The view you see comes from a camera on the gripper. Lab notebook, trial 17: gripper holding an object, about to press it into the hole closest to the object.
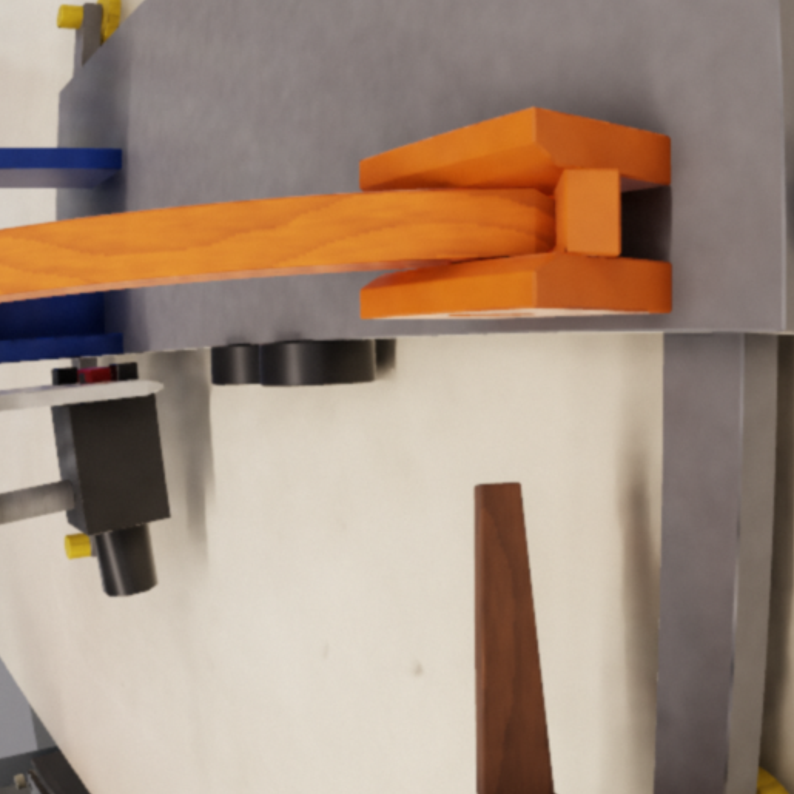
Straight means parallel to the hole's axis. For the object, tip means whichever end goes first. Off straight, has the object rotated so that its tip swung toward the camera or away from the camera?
Away from the camera
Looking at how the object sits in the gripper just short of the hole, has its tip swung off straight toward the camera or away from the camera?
Its tip has swung 9.7° away from the camera.
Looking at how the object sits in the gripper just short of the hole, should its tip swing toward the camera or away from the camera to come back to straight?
Its tip should swing 9.7° toward the camera.
